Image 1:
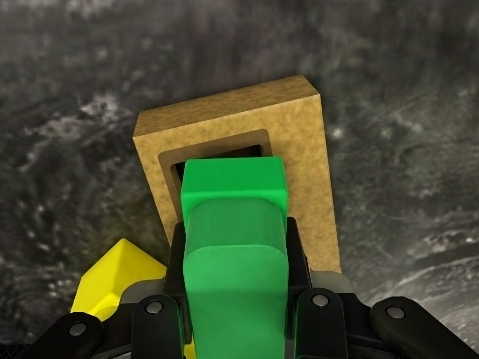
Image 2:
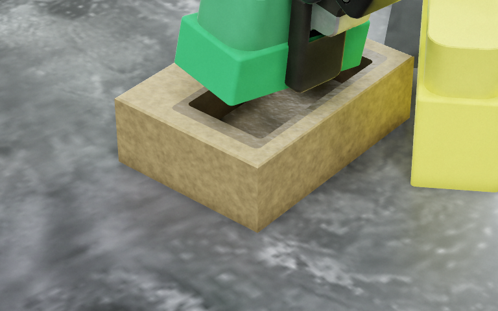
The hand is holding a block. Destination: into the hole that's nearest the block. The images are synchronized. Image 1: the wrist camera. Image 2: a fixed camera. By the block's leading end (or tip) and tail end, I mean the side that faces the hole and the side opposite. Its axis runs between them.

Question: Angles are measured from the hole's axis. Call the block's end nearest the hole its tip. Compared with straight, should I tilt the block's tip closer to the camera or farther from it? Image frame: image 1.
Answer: Farther from the camera.
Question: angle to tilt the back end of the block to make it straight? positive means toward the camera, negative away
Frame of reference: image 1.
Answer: +8°
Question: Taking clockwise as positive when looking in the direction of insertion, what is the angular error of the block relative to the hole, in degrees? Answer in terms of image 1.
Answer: 9°
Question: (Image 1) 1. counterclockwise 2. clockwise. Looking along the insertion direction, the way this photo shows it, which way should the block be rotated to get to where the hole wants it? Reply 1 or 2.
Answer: 1
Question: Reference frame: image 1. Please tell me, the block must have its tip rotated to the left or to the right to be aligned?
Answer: To the left.
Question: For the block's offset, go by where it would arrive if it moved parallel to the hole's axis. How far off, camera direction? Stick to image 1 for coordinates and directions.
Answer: 6 mm too close to the camera.
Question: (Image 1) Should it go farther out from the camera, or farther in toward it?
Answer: Farther out from the camera, 6 mm.
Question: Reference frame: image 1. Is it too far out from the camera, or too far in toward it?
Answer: Too far in toward the camera, 6 mm.
